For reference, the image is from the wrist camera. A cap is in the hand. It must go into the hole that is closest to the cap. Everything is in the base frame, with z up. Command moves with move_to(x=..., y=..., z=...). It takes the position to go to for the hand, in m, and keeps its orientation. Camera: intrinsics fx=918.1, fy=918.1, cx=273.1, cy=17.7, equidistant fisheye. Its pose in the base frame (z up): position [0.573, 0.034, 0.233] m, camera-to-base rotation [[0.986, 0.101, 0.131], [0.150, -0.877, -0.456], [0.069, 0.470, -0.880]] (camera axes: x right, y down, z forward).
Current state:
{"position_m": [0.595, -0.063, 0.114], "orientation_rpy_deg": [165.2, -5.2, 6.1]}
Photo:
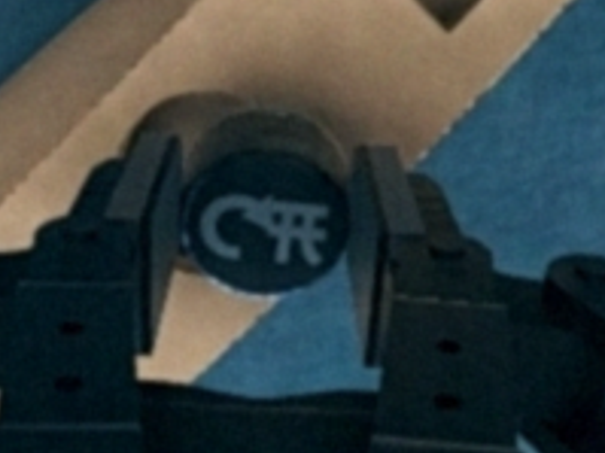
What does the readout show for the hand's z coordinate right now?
0.114 m
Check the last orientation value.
[165.2, -5.2, 6.1]
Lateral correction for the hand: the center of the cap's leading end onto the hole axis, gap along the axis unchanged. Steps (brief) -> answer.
Now at [0.595, -0.063, 0.114]
Move by [-0.011, -0.003, 0.000]
x: 0.595 - 0.011 = 0.584
y: -0.063 - 0.003 = -0.066
z: 0.114 + 0.000 = 0.114
Answer: move_to(x=0.584, y=-0.066, z=0.114)
